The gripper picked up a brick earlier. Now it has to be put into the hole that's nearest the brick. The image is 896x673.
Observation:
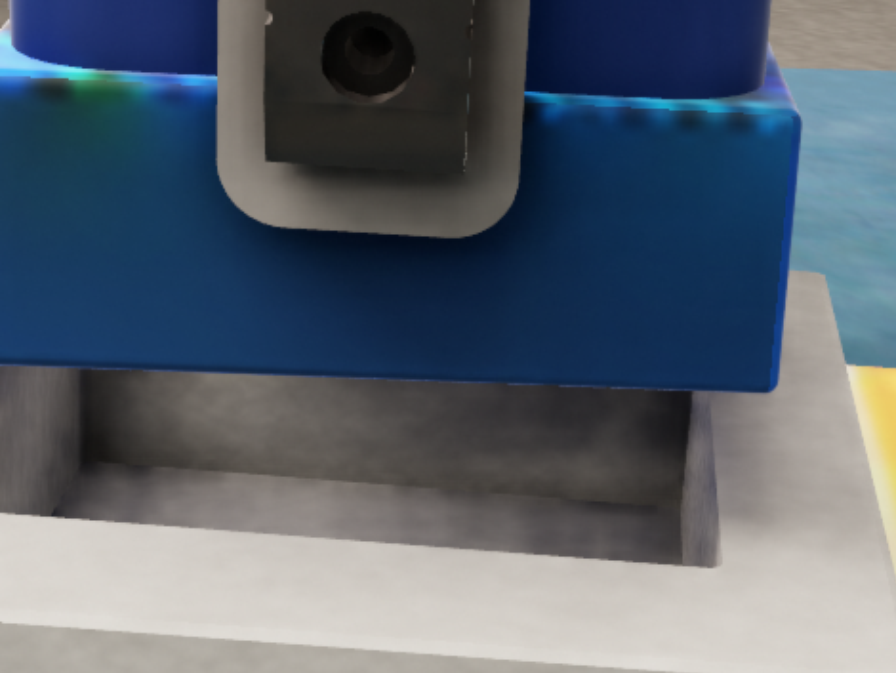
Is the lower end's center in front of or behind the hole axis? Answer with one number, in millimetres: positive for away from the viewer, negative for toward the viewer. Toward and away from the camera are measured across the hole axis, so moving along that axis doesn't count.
+2
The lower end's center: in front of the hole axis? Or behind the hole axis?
Behind
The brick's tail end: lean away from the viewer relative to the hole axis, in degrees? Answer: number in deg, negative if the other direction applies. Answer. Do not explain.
-1
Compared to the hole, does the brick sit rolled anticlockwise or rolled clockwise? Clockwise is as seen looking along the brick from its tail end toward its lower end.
Anticlockwise
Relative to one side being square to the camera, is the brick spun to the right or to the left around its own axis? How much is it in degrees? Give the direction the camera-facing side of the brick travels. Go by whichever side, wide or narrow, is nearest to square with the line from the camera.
2° left
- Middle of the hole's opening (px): [360, 387]
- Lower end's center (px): [401, 253]
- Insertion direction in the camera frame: [-0.10, 0.93, 0.37]
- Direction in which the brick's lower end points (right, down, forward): [-0.08, 0.92, 0.38]
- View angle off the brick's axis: 71°
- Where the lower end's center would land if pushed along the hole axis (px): [394, 381]
